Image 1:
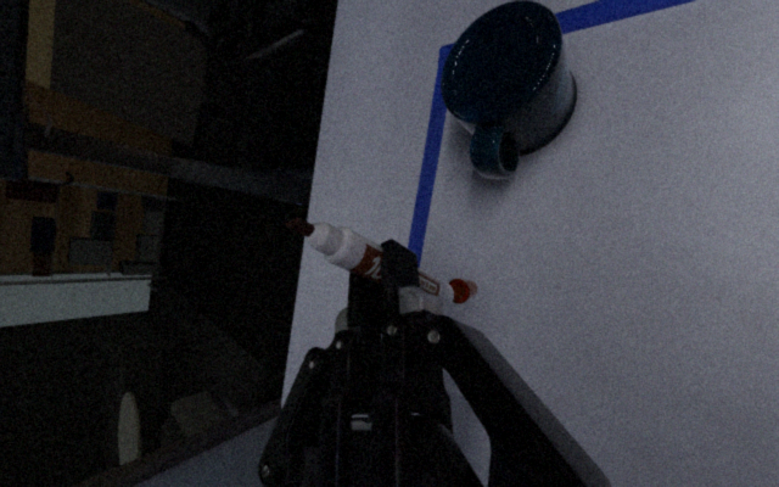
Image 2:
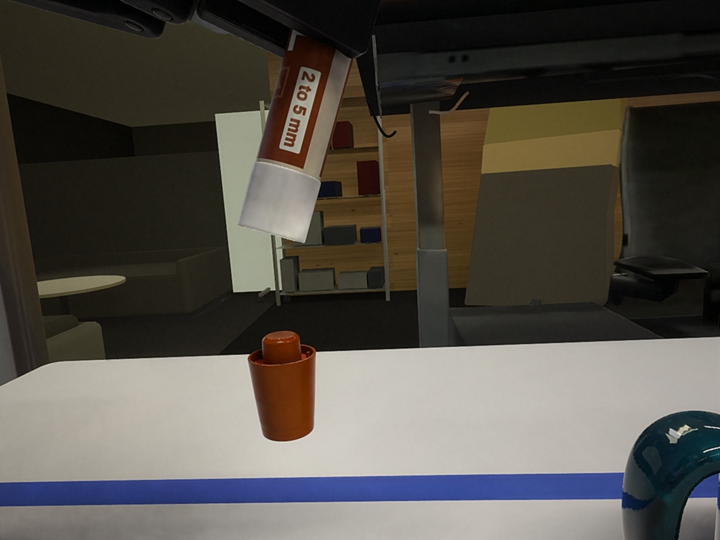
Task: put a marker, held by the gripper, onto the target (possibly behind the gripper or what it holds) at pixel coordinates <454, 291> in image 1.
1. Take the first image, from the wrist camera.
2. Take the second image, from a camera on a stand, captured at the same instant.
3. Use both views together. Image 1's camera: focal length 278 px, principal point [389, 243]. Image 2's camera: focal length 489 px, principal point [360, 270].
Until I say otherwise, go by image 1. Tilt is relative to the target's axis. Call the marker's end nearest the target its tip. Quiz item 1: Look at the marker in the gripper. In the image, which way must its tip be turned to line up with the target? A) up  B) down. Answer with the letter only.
A
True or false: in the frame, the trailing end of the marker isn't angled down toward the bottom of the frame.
True
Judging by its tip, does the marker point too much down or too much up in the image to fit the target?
down
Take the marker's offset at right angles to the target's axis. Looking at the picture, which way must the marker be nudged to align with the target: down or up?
Up
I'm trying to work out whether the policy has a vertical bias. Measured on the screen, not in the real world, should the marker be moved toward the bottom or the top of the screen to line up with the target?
Top
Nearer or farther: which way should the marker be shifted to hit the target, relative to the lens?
Farther
